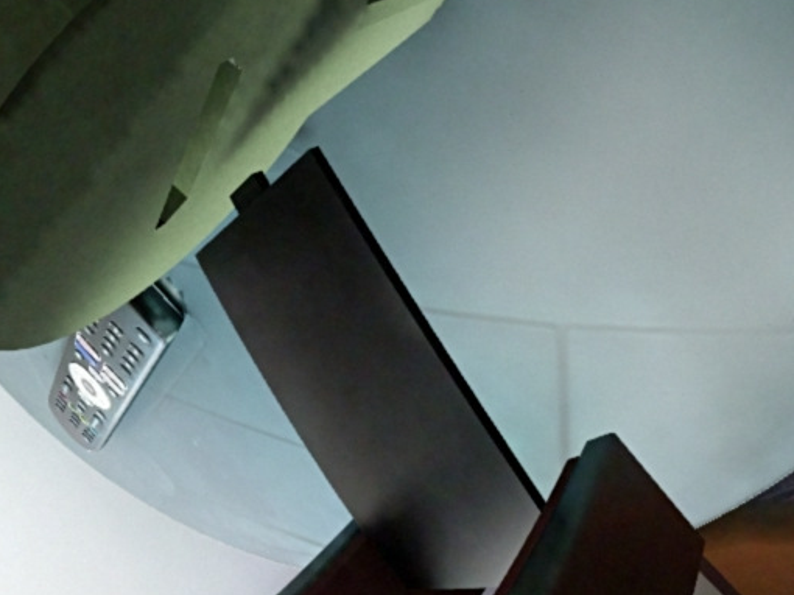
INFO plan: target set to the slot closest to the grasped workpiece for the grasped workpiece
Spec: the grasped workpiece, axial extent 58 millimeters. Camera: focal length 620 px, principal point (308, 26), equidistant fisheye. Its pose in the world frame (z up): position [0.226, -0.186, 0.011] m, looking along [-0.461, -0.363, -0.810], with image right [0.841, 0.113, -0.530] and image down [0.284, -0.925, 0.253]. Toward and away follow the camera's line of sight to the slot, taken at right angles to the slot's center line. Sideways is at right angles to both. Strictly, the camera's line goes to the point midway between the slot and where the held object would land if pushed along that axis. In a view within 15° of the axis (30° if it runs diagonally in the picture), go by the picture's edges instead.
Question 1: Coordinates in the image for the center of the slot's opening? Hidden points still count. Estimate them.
(197, 149)
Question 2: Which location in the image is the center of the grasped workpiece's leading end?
(245, 183)
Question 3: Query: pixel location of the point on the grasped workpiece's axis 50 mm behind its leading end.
(463, 533)
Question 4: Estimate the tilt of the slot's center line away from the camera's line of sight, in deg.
71°
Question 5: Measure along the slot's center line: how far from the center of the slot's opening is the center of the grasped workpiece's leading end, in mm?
7.4 mm
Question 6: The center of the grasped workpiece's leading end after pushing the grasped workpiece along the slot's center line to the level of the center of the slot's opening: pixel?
(201, 145)
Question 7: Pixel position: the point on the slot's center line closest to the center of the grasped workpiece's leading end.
(241, 188)
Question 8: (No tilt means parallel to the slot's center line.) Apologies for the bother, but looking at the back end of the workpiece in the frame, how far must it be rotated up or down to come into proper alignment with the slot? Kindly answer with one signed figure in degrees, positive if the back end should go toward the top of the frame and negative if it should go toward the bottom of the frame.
+19°
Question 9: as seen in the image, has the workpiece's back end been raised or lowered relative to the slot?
it's been lowered.
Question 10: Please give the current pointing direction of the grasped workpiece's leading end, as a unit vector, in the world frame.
[-0.82, 0.52, -0.25]
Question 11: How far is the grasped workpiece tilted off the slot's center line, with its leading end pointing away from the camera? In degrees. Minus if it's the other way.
0
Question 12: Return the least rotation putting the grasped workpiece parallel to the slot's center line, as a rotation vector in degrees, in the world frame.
[5, 14, 13]
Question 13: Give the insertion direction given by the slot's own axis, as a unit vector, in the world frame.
[-0.95, 0.32, 0.00]
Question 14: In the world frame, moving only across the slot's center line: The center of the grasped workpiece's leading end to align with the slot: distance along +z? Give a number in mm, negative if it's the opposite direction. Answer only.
0.5
